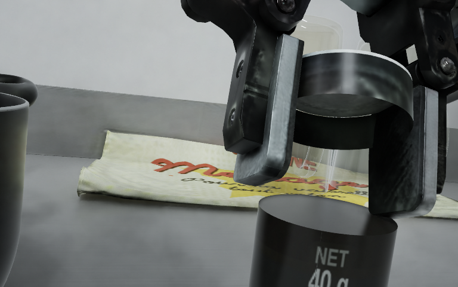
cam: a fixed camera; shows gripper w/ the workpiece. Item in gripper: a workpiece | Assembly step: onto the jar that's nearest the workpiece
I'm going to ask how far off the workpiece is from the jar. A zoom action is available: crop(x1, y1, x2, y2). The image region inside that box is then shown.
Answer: crop(180, 20, 430, 270)
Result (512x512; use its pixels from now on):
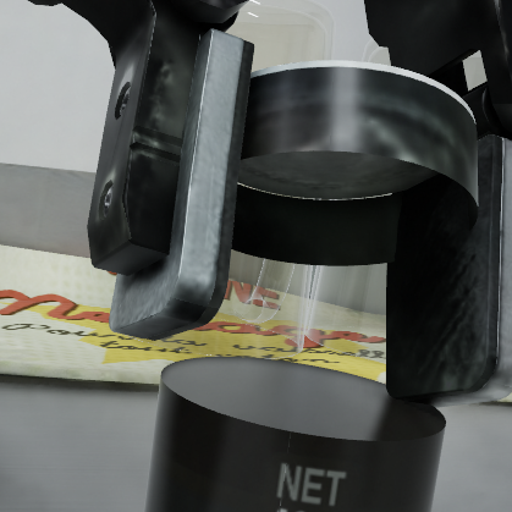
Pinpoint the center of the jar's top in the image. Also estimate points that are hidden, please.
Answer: [298, 392]
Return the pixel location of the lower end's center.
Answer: [322, 216]
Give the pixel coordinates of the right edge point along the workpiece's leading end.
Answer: [475, 224]
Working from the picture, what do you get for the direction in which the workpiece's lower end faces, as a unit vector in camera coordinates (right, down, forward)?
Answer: [-0.13, 0.93, -0.34]
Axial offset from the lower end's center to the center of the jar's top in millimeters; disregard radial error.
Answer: 26 mm
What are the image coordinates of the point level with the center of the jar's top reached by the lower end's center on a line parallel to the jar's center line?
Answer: [297, 391]
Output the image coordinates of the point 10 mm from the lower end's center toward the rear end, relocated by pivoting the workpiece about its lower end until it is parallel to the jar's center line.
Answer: [333, 146]
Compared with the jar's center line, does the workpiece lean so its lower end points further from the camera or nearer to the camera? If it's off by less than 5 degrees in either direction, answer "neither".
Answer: nearer
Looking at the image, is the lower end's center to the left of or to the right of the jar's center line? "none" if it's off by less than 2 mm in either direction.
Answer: none
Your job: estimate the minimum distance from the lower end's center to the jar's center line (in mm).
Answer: 0 mm
